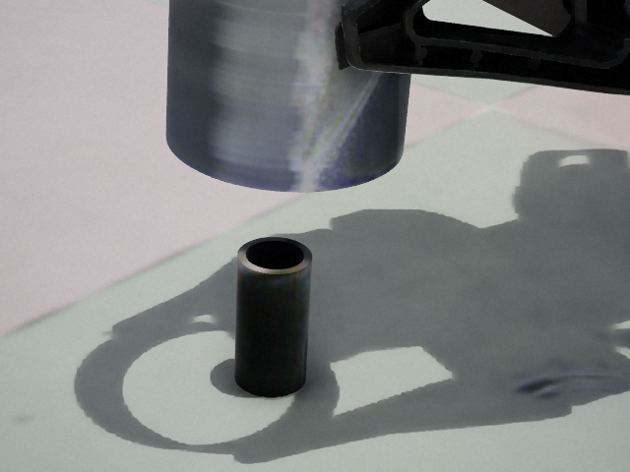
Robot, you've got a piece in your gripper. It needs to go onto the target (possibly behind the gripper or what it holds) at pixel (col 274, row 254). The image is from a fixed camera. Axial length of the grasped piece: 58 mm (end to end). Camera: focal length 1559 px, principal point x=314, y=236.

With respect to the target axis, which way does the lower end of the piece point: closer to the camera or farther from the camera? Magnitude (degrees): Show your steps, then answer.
Lower end at x=285, y=140
30 mm back along its center line: x=293, y=14
If it were straight, that would be at x=290, y=15
The difference has a component of 0.9 px farther from the camera
At about 1.65 px/mm, that's 0.9 / 1.65 = 0.5 mm
Its top leans asin(0.5 / 30) = 1° that way, so its lower end points closer to the camera
Answer: closer, 1°

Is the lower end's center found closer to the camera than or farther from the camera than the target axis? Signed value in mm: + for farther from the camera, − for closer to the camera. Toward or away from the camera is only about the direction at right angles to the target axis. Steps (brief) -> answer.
Lower end at x=285, y=140, target at x=274, y=254
Gap along the axis ≈ 32.5 mm
Pushed straight on, it lands at x=279, y=264
Its miss has a component of 9.6 px closer to the camera
Scale that way ≈ 2.08 px/mm
Offset = 9.6 / 2.08 = 4.6 mm
Answer: -4.6

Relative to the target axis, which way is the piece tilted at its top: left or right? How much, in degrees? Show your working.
Lower end at x=285, y=140
30 mm back along its center line: x=293, y=14
If it were straight, that would be at x=290, y=15
The difference has a component of 2.5 px right
At about 4.59 px/mm, that's 2.5 / 4.59 = 0.5 mm
Its top leans asin(0.5 / 30) = 1° that way, so its lower end points left
Answer: right, 1°

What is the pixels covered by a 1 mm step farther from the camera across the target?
2.1

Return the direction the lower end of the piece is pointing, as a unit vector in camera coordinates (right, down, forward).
[-0.07, 0.88, 0.47]

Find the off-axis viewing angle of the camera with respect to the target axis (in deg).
60°

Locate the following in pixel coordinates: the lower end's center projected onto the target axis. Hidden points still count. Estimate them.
x=279, y=131

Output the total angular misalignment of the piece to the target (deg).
1°
